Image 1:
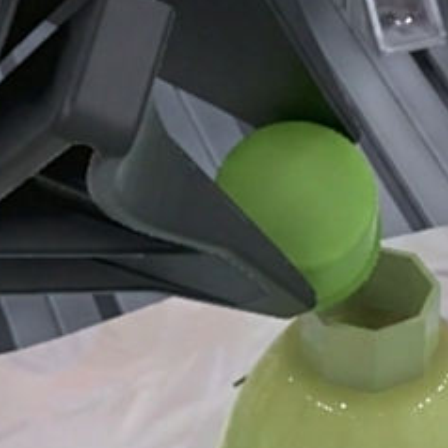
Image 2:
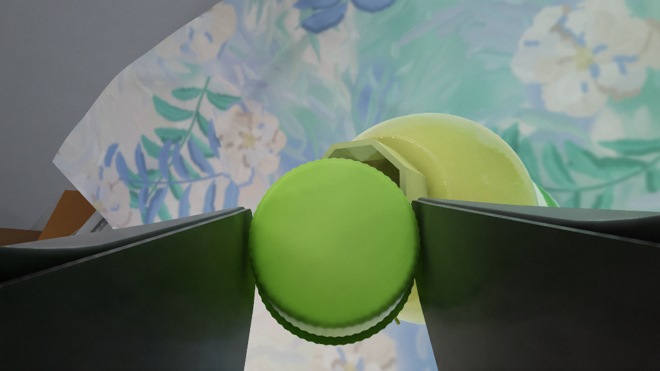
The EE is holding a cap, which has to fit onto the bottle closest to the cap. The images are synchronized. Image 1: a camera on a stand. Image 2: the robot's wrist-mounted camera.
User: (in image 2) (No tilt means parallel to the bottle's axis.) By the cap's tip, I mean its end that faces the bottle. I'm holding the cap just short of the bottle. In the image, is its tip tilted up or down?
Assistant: Down
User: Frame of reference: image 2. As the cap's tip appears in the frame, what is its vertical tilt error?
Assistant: Tip tilted down
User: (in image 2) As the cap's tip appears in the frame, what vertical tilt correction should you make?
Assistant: Tip tilted up
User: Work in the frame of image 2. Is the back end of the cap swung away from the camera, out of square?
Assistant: No
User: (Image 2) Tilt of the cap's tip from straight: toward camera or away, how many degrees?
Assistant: Away, 24°
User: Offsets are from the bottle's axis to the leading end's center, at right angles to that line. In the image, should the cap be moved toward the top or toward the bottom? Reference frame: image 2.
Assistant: Top
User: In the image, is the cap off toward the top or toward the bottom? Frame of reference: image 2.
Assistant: Bottom
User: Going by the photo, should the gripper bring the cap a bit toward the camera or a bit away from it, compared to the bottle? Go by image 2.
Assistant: A bit away from the camera, 3.5 mm.
